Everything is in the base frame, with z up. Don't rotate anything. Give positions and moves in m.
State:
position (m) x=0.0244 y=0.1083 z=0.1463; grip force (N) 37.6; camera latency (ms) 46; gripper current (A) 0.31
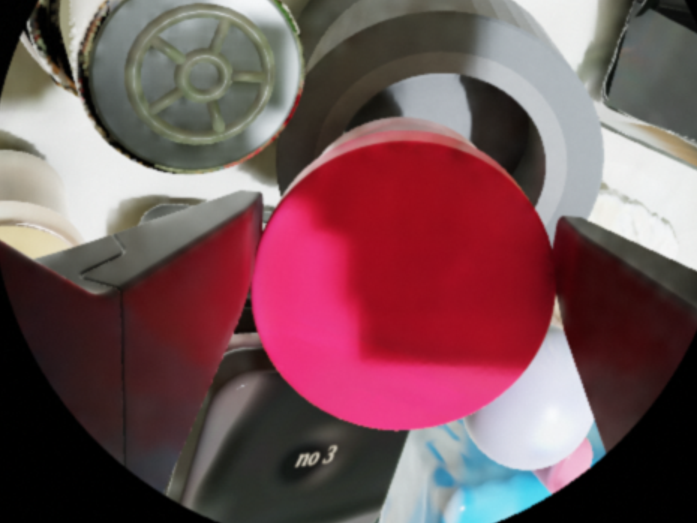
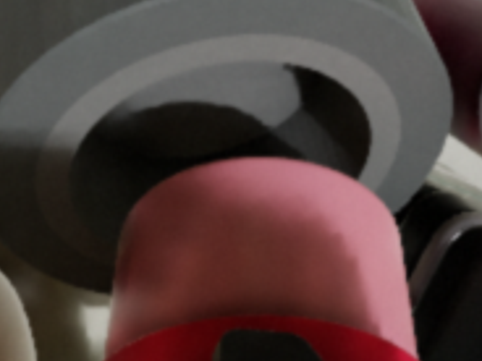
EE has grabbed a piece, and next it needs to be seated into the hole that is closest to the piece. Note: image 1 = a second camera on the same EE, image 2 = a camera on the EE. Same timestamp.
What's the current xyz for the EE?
x=0.0244 y=0.1083 z=0.1463
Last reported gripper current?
0.31 A
